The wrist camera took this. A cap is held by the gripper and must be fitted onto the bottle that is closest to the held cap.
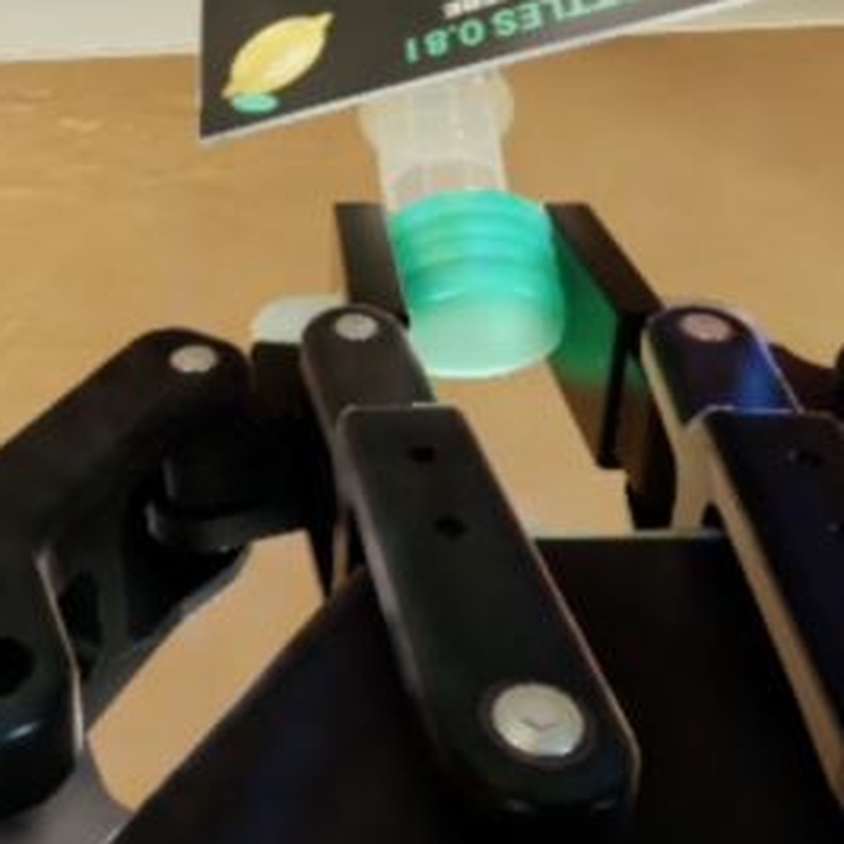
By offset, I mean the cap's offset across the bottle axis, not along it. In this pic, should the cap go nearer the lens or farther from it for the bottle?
Farther
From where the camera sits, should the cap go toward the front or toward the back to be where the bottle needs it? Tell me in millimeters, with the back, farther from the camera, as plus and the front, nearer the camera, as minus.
+7.4 mm
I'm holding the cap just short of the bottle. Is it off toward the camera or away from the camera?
It's off toward the camera.
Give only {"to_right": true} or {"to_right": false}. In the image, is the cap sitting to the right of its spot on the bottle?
{"to_right": true}
